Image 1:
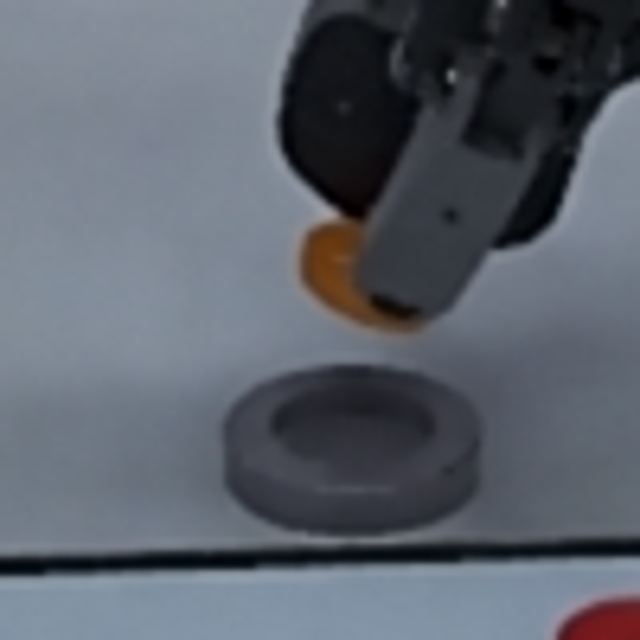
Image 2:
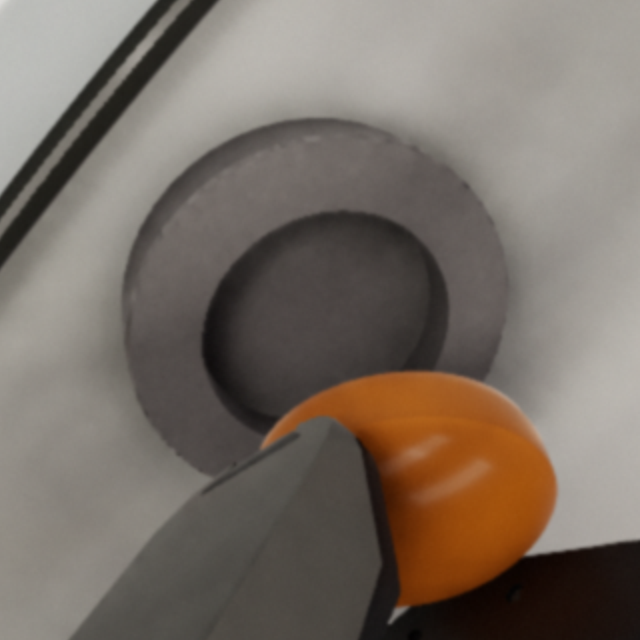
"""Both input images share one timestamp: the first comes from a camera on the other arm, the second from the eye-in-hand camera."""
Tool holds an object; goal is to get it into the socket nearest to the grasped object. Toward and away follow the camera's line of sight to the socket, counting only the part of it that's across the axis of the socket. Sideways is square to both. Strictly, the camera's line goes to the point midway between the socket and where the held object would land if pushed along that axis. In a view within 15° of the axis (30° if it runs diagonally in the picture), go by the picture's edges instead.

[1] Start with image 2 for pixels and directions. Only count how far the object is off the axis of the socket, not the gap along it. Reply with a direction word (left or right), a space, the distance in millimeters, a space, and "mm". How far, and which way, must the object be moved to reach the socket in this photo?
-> right 2.3 mm
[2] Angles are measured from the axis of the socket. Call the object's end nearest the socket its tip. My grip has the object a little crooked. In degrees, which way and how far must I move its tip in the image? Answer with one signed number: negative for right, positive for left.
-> 19°
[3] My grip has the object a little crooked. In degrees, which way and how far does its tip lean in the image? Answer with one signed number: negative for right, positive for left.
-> -19°
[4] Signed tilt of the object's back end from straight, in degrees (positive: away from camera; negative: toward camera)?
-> +6°
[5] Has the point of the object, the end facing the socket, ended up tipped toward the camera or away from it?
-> Toward the camera
